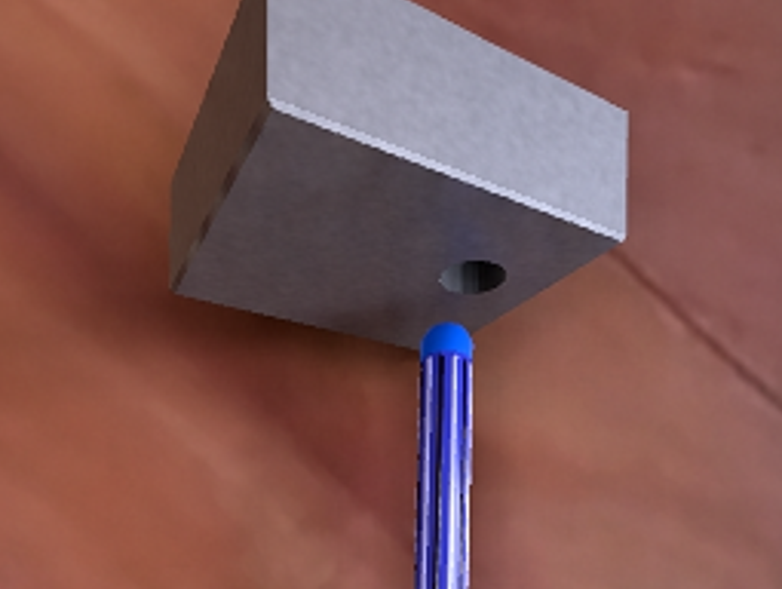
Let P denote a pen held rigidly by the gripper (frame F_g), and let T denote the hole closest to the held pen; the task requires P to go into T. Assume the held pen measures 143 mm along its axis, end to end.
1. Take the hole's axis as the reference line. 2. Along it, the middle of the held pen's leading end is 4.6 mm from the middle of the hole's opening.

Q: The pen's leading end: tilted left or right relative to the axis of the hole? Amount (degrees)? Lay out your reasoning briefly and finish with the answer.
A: Leading end at [446, 332]
20 mm back along its center line: [443, 483]
If it were straight, that would be at [445, 486]
The difference has a component of 2.2 px left
At about 7.75 px/mm, that's 2.2 / 7.75 = 0.3 mm
Its tail end leans asin(0.3 / 20) = 1° that way, so its leading end points right
Answer: 1 degree right
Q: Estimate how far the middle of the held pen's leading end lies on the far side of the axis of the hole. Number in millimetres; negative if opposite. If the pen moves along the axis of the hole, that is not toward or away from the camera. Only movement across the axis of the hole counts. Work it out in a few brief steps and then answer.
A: Leading end at [446, 332], hole at [473, 277]
Gap along the axis ≈ 4.6 mm
Pushed straight in, it lands at [447, 297]
Its miss has a component of 18.4 px to the far side
Scale that way ≈ 3.82 px/mm
Offset = 18.4 / 3.82 = 4.8 mm
Answer: +4.8
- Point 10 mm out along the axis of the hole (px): [472, 359]
